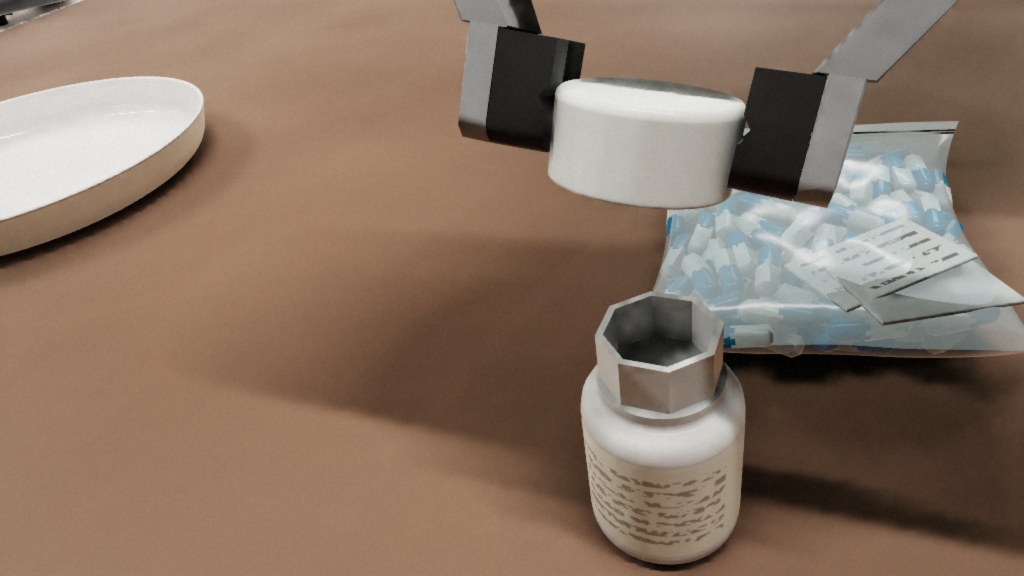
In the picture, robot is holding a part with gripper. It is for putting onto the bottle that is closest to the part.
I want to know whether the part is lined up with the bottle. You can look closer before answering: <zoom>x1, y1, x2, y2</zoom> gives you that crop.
<zoom>420, 40, 870, 490</zoom>
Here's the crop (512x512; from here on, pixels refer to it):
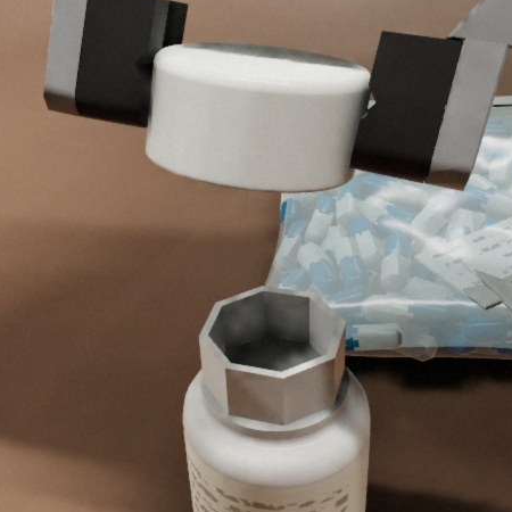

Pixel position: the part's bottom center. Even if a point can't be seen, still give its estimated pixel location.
(248,160)

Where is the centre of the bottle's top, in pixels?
(271,328)

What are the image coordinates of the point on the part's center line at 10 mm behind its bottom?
(258,90)

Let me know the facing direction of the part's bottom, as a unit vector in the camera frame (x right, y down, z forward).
[-0.07, 0.91, 0.41]

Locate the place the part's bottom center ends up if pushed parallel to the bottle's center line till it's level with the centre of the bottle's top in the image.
(256,338)

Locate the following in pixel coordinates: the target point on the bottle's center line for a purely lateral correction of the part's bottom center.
(266,152)

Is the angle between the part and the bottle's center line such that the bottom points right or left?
Left

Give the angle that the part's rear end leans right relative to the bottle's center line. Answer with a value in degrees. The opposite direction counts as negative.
10.4

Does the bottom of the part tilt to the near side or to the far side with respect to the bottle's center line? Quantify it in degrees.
Near side, 13.0 degrees

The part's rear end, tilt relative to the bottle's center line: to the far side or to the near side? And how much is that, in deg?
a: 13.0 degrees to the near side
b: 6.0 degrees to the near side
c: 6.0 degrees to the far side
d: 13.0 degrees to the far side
d

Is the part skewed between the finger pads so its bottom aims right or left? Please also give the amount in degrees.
Right, 2.0 degrees

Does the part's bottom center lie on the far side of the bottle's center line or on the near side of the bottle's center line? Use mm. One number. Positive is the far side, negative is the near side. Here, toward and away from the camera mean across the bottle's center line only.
-2.2

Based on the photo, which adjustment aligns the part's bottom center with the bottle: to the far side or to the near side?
Far side
